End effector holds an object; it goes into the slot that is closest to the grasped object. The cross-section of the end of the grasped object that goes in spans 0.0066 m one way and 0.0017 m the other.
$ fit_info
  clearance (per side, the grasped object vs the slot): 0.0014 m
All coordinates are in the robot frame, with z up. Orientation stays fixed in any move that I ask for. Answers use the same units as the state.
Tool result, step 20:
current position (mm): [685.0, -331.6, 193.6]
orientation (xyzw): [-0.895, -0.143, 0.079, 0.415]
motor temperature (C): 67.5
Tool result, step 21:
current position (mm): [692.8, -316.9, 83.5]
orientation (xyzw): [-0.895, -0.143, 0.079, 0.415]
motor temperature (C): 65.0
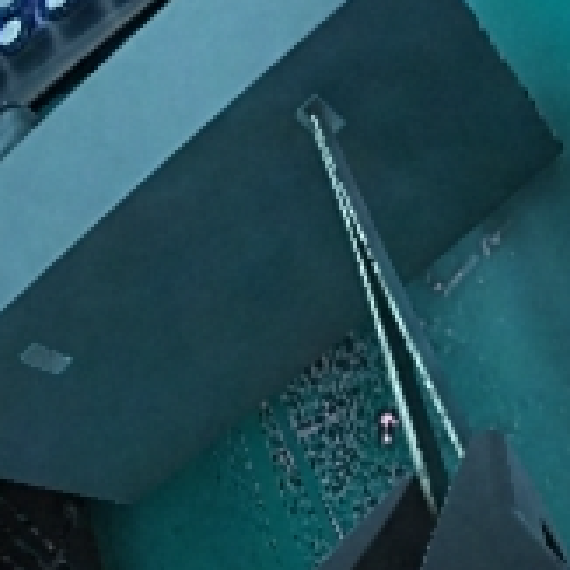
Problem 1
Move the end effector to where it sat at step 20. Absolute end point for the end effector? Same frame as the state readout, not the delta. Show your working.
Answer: Now at [692.8, -316.9, 83.5]
Move by [-7.8, -14.7, 110.1]
x: 692.8 - 7.8 = 685.0
y: -316.9 - 14.7 = -331.6
z: 83.5 + 110.1 = 193.6
Answer: [685.0, -331.6, 193.6]
